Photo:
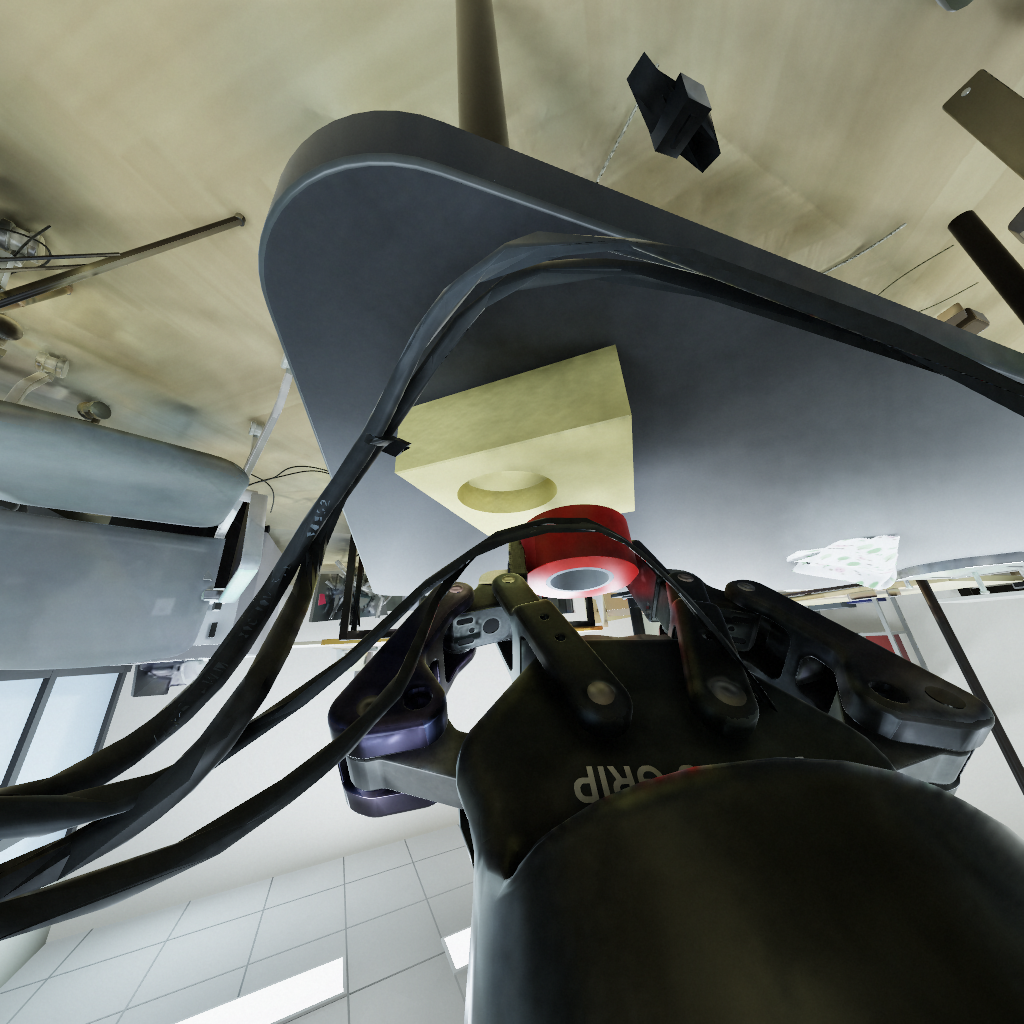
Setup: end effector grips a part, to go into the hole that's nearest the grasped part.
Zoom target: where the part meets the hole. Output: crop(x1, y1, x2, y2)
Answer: crop(340, 300, 790, 750)
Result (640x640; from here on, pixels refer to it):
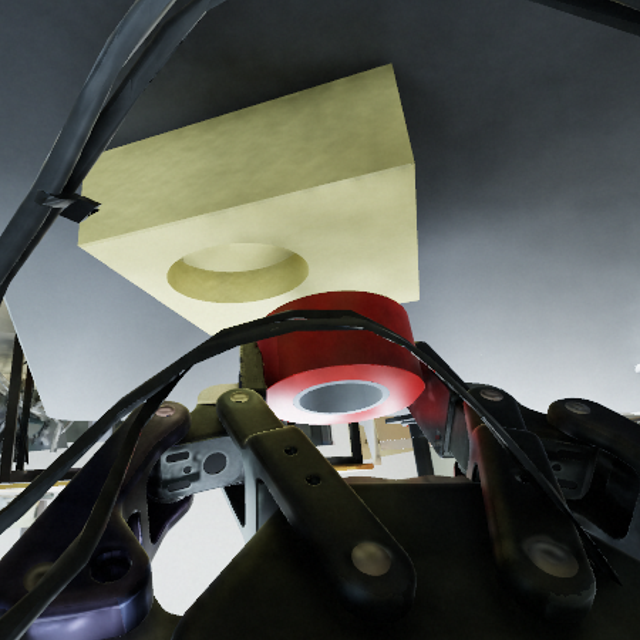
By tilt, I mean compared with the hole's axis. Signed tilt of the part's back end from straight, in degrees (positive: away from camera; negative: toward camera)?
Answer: -11°
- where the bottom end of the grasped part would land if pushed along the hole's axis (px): (322, 265)
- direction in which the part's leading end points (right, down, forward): [-0.03, -0.85, 0.53]
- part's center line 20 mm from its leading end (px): (338, 386)
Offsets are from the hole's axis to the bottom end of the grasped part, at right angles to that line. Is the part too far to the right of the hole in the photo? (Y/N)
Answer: Y
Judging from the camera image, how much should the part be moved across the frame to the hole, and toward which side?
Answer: 31 mm toward the left
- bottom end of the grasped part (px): (330, 331)
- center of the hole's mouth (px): (238, 277)
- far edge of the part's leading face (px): (328, 362)
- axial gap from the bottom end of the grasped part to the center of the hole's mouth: 0.025 m
